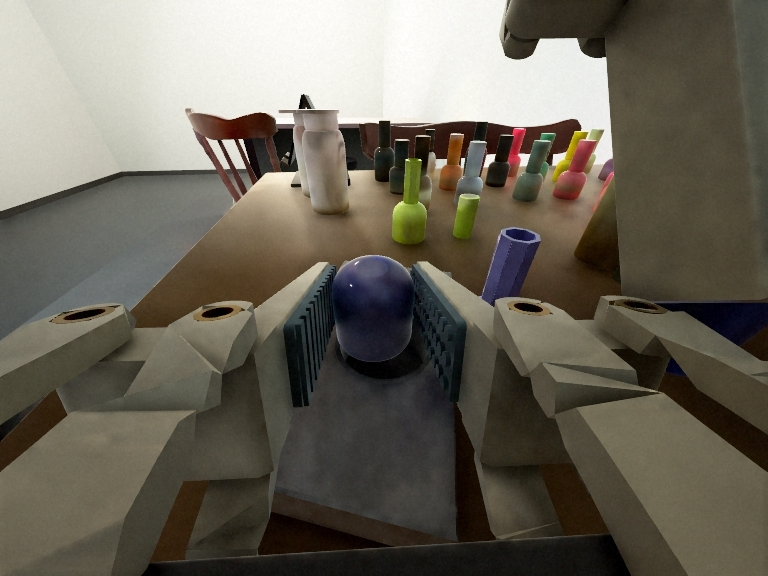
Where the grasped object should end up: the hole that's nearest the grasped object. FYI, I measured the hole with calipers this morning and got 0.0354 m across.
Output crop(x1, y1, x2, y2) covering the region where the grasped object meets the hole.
crop(290, 200, 520, 430)
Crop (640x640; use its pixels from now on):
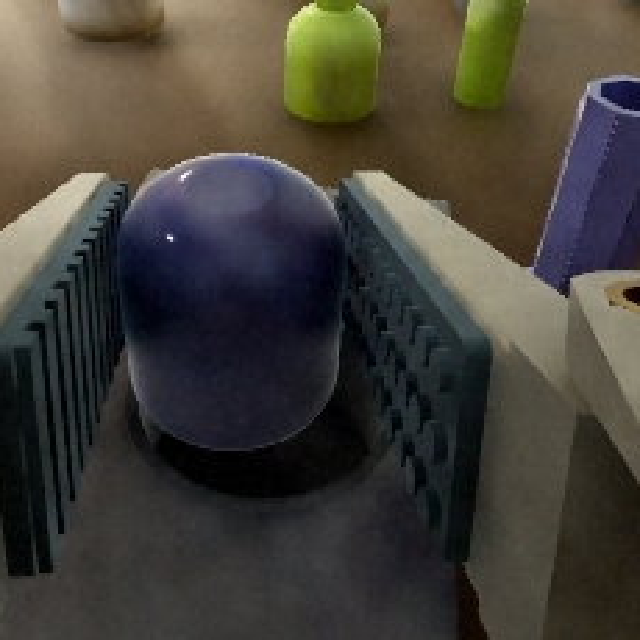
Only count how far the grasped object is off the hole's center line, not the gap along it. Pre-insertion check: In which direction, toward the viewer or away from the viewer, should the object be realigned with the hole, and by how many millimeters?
Toward the viewer, 3.3 mm
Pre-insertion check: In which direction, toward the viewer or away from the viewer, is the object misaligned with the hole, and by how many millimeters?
Away from the viewer, 3.3 mm
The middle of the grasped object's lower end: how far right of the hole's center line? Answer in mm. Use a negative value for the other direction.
-4.1
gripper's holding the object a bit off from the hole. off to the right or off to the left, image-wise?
to the left
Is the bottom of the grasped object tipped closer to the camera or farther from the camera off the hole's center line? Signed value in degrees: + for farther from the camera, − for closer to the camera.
+4
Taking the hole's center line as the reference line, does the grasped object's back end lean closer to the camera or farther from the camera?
closer
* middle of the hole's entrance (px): (263, 389)
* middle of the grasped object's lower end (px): (234, 368)
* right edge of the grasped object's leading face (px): (335, 367)
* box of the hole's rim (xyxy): [139, 307, 386, 498]
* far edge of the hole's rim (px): (261, 307)
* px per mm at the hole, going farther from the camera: 5.3
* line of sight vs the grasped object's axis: 40 degrees
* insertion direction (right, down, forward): [-0.01, 0.80, 0.59]
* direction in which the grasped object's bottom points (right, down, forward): [-0.01, 0.76, 0.65]
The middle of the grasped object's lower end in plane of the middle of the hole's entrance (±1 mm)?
yes
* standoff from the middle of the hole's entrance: 0.9 mm
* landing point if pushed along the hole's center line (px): (234, 372)
